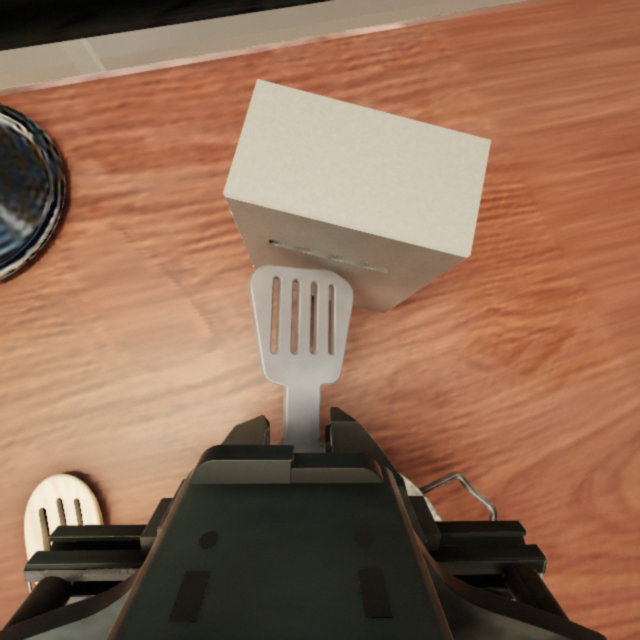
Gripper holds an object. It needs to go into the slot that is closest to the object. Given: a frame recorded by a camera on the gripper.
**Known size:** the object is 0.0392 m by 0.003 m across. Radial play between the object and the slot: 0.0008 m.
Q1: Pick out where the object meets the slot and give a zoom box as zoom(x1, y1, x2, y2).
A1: zoom(130, 240, 450, 560)
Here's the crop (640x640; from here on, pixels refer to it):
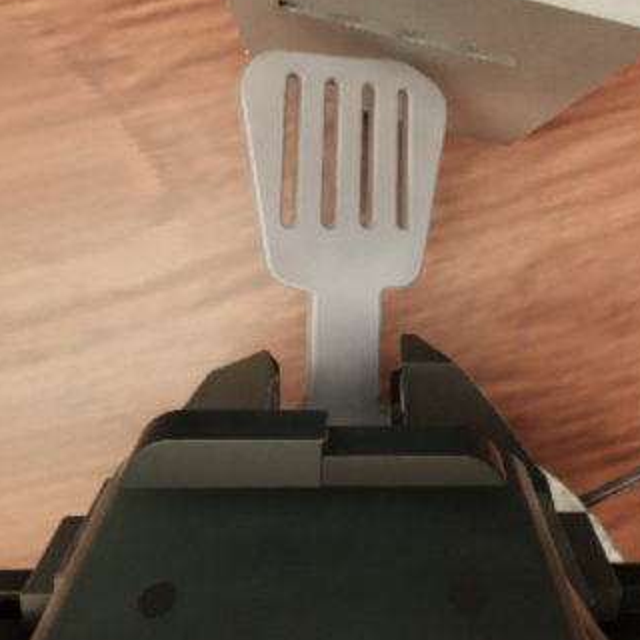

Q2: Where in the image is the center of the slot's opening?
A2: (399, 33)

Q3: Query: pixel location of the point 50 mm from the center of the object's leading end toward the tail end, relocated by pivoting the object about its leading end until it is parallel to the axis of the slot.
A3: (276, 341)

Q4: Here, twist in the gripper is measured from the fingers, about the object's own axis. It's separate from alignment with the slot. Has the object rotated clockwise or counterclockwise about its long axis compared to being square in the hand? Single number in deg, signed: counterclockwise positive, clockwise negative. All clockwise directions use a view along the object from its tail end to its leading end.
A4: -25

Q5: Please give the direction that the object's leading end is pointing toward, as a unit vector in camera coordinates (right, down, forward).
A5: [0.02, -0.99, 0.13]

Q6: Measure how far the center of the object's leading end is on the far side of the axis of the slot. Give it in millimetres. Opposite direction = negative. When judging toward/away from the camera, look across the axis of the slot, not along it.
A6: 9

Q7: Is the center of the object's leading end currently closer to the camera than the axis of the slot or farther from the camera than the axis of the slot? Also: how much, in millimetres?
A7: farther, 9 mm

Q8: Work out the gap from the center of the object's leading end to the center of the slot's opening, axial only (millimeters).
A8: 3 mm

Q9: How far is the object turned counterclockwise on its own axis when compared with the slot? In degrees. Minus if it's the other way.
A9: -24

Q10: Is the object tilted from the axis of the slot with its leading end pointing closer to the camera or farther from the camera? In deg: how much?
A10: closer, 1 degree

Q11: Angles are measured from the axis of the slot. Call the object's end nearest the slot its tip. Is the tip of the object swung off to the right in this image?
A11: No.

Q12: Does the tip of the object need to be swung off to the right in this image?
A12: Yes.

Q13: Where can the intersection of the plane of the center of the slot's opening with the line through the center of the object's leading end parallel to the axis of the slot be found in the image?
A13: (353, 38)
